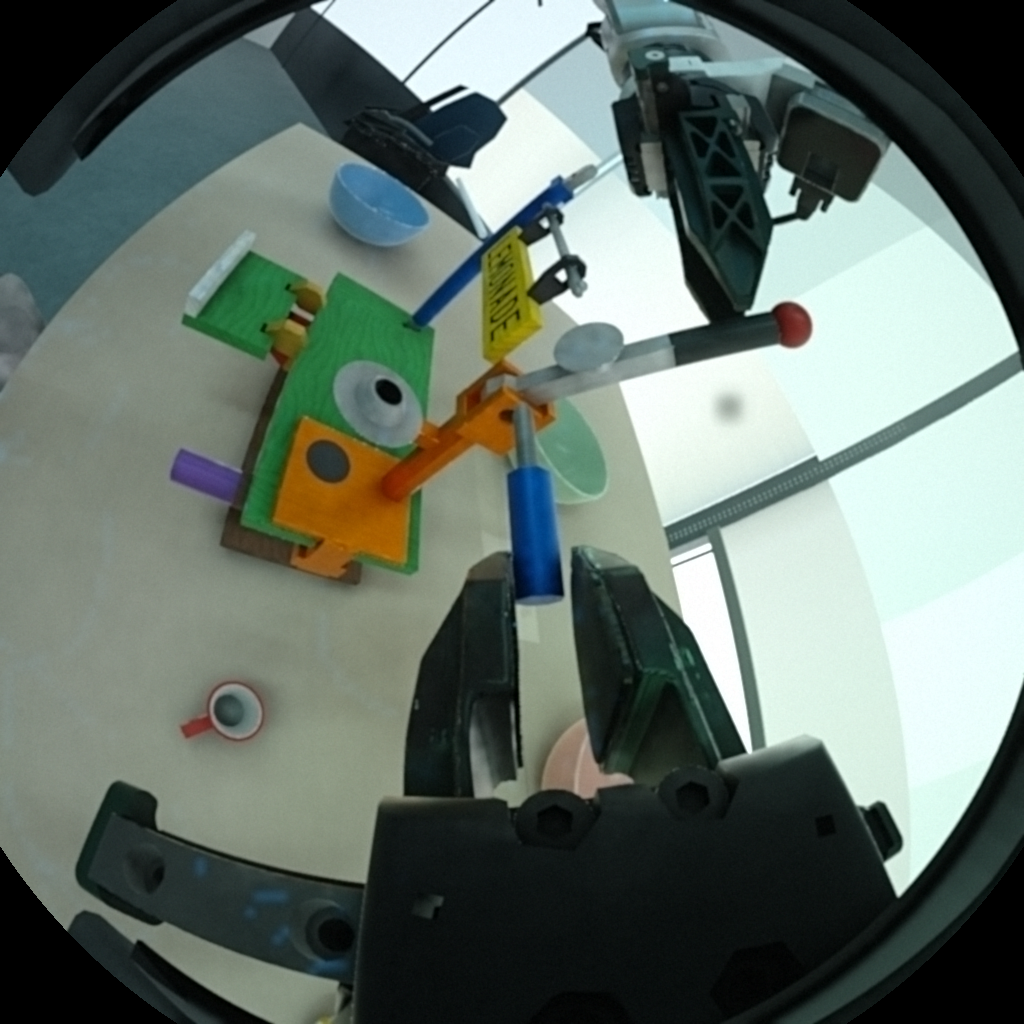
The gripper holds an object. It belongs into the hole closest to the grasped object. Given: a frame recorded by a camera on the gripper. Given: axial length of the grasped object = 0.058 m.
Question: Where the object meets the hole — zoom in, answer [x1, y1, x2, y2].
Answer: [410, 320, 640, 550]
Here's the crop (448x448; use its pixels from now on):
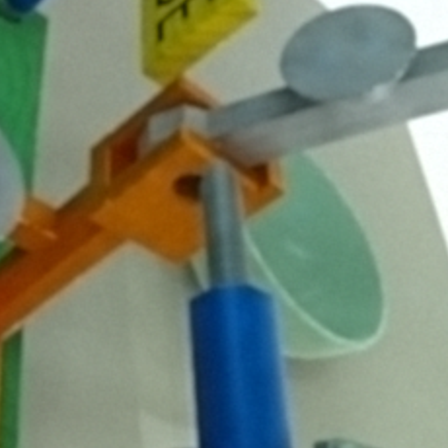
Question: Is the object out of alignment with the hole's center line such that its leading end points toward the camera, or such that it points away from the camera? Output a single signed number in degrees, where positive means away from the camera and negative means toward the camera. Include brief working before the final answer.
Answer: If it were straight, the object would be seen about 46° from end-on
It's seen about 52° from end-on
Its back end leans 52 - 46 = 6° away from the camera, so its leading end points toward the camera
=> -6
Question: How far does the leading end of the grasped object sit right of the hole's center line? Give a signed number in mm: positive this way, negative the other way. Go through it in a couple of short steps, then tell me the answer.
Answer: Leading end at (217, 166), hole at (190, 188)
Gap along the axis ≈ 9.7 mm
Pushed straight in, it lands at (213, 123)
Its miss has a component of 28.0 px right
Scale that way ≈ 5.95 px/mm
Offset = 28.0 / 5.95 = 4.7 mm
=> +4.7
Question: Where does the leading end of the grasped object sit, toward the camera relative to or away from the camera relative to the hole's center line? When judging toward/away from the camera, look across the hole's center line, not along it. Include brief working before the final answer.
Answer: Leading end at (217, 166), hole at (190, 188)
Gap along the axis ≈ 9.7 mm
Pushed straight in, it lands at (213, 123)
Its miss has a component of 62.8 px toward the camera
Scale that way ≈ 4.11 px/mm
Offset = 62.8 / 4.11 = 15.3 mm
=> toward
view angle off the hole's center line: 48°
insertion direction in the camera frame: [-0.05, -0.87, 0.49]
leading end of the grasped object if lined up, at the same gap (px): (193, 230)
